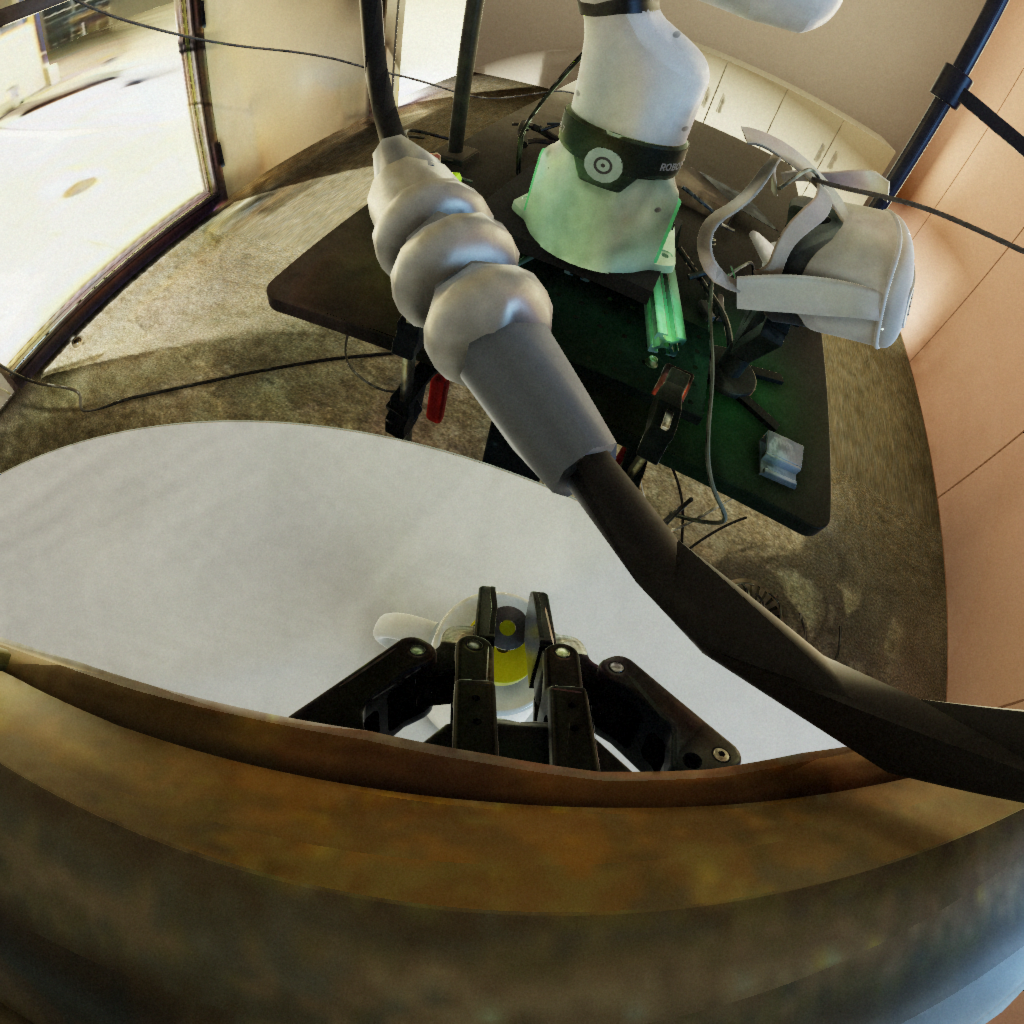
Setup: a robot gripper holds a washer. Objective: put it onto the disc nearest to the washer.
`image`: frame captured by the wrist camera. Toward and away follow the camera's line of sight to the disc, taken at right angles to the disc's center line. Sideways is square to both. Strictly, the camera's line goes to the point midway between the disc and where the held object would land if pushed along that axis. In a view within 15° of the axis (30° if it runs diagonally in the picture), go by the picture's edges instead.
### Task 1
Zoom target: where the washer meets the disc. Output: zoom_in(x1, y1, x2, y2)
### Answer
zoom_in(430, 550, 600, 720)
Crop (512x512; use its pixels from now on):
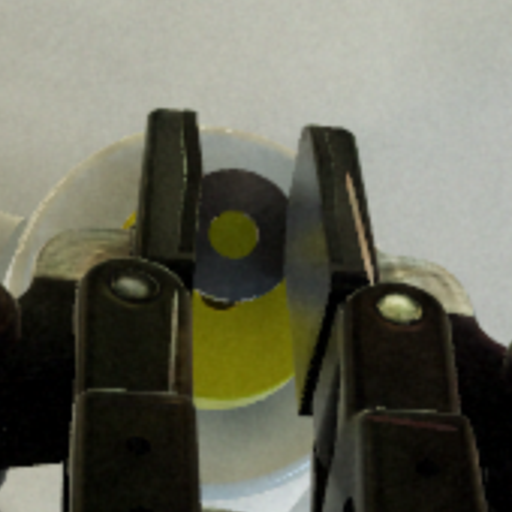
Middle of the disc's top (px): (221, 286)
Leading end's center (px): (232, 236)
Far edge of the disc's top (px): (278, 193)
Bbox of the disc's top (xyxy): [105, 175, 334, 399]
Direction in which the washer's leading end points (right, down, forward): [-0.12, 0.40, 0.91]
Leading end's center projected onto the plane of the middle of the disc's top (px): (209, 275)
